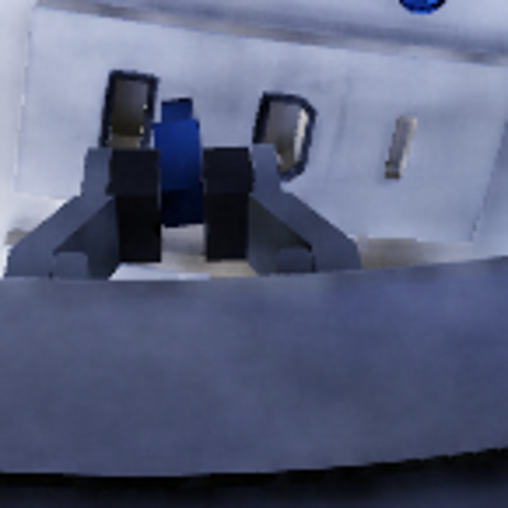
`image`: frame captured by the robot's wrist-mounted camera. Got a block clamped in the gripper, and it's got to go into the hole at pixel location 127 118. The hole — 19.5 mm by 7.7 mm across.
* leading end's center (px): (182,133)
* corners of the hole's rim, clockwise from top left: (116,78), (149,83), (138,156), (106,152)
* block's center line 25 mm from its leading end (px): (182,203)
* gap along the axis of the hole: 0.0134 m
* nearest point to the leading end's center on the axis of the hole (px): (123,143)
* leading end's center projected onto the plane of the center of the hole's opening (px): (182,108)
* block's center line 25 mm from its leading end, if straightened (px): (181,187)
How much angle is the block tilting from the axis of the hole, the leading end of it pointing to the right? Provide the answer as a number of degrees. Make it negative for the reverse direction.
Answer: -1
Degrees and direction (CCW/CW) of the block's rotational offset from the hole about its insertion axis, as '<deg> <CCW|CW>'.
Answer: 16 CCW
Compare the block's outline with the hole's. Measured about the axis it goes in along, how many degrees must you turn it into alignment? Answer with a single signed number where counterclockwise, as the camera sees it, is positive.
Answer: -16 degrees
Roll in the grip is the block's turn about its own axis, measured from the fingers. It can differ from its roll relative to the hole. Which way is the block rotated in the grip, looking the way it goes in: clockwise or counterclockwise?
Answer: counterclockwise
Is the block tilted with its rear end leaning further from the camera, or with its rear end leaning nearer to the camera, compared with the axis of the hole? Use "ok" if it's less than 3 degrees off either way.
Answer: further
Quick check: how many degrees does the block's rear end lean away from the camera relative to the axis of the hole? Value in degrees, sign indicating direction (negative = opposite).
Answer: 9
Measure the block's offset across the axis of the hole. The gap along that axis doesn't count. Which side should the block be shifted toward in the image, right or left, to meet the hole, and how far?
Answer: Left, 12.6 mm
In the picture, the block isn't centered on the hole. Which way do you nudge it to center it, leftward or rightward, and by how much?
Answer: Leftward, 12.6 mm
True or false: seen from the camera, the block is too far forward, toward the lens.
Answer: True
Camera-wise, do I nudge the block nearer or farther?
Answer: farther
